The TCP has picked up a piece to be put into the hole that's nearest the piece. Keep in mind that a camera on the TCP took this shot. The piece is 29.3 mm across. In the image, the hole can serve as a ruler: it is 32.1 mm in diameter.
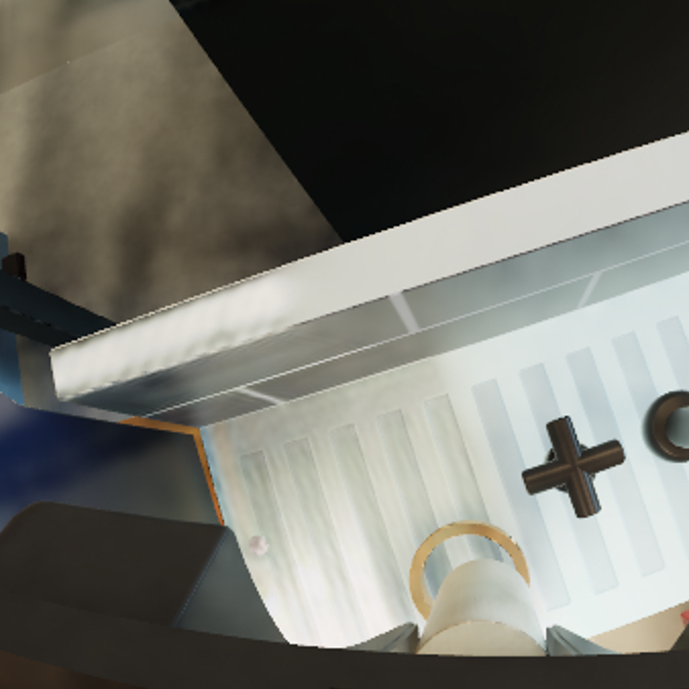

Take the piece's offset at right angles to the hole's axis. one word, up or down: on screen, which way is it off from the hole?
down

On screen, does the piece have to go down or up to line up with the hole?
Up

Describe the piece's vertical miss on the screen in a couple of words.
Too far down

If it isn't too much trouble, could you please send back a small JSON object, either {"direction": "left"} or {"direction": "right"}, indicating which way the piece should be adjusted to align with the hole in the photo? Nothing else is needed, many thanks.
{"direction": "left"}
